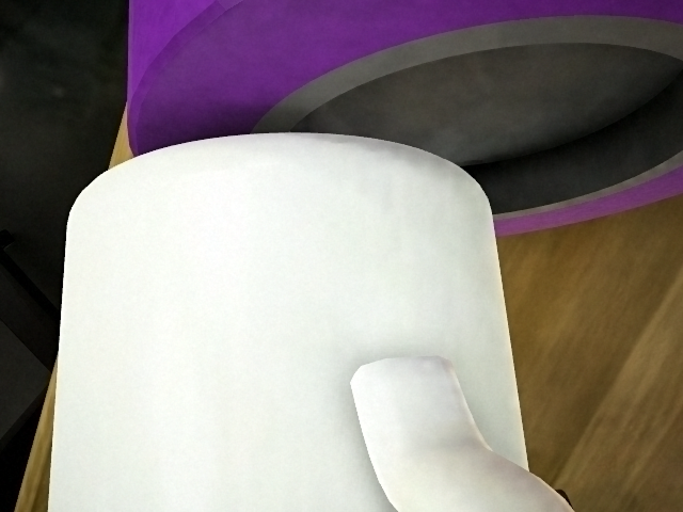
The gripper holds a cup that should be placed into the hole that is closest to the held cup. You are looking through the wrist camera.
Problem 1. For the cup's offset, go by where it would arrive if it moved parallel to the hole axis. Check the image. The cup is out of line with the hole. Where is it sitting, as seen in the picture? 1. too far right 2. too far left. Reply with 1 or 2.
2
